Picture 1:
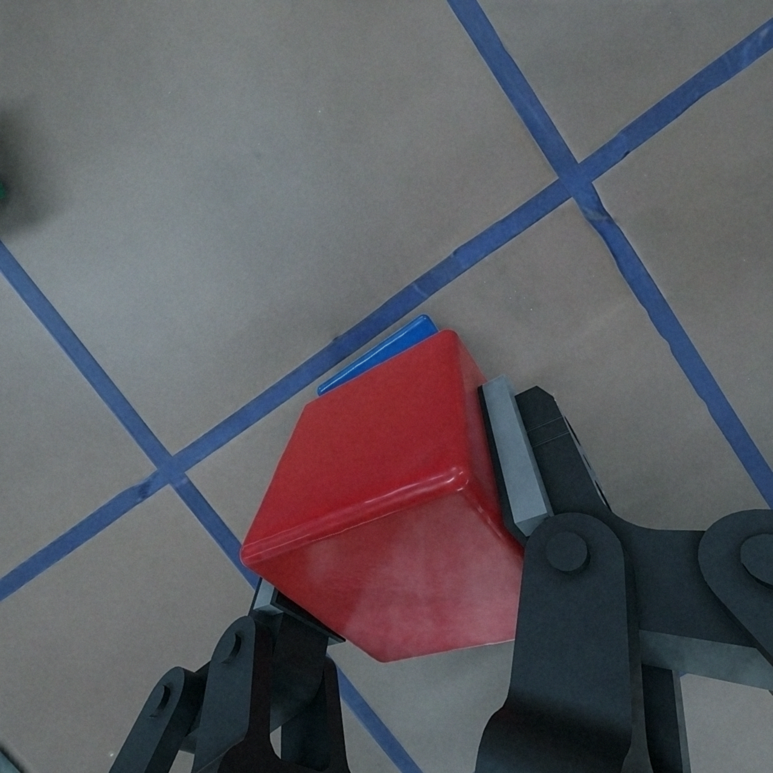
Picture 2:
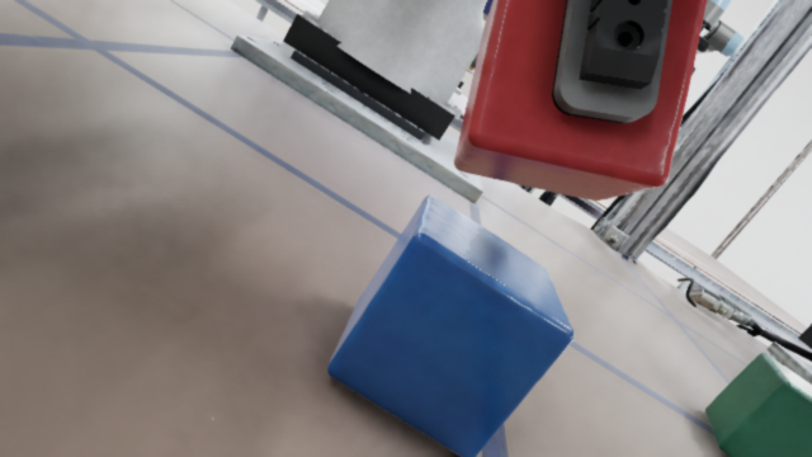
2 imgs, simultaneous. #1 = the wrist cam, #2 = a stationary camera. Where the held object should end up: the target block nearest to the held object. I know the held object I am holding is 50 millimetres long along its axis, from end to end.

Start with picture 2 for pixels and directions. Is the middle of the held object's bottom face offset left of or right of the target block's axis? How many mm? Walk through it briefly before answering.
Leading end at (543, 178), target block at (494, 252)
Gap along the axis ≈ 26.0 mm
Pushed straight on, it lands at (490, 251)
Its miss has a component of 3.3 px left
Scale that way ≈ 3.42 px/mm
Offset = 3.3 / 3.42 = 1.0 mm
Answer: Left, 1.0 mm
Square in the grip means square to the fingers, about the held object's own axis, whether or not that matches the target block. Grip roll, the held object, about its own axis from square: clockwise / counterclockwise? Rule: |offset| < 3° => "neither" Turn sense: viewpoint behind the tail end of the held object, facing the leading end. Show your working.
Across its leading end, its midline runs from (458, 159) to (628, 197)
Square in the fingers, that would run from (458, 159) to (627, 197)
So it's rolled about 2° clockwise
Answer: neither
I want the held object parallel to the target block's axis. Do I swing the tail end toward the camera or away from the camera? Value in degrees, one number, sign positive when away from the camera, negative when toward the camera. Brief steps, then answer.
If it were straight, the held object would be seen about 85° from end-on
It's seen about 99° from end-on
Its tail end leans 99 - 85 = 14° away from the camera, so its leading end points toward the camera
Answer: -14
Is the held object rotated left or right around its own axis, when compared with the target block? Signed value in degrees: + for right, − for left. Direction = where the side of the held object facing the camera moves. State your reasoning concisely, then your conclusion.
Across its leading end, its midline runs from (458, 159) to (628, 197)
Matched to the target block, that would run from (459, 159) to (626, 197)
So it's rolled about 2° left
Answer: -2
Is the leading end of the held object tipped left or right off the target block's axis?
Right
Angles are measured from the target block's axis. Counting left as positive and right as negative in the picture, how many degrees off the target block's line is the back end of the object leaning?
23°
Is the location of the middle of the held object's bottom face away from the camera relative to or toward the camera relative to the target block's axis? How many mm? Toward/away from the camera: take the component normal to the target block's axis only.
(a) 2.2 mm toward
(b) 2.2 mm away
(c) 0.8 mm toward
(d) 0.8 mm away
a
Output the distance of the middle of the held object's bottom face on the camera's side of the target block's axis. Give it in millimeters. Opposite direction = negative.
2.2
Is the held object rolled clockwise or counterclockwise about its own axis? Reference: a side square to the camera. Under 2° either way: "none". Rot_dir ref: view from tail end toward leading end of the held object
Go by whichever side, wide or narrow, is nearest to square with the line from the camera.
Counterclockwise
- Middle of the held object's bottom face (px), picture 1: (418, 426)
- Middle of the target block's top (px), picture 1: (408, 409)
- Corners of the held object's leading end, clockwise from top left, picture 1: (303, 402), (450, 322), (531, 450), (395, 500)
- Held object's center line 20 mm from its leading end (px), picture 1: (415, 478)
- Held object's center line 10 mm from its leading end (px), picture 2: (550, 143)
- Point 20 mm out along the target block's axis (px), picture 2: (533, 197)
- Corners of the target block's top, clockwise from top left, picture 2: (429, 190), (549, 267), (578, 333), (417, 232)
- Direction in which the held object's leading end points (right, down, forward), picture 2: [-0.22, 0.98, -0.02]
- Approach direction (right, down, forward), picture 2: [-0.52, 0.80, 0.29]
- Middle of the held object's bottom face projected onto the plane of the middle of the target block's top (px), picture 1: (414, 409)
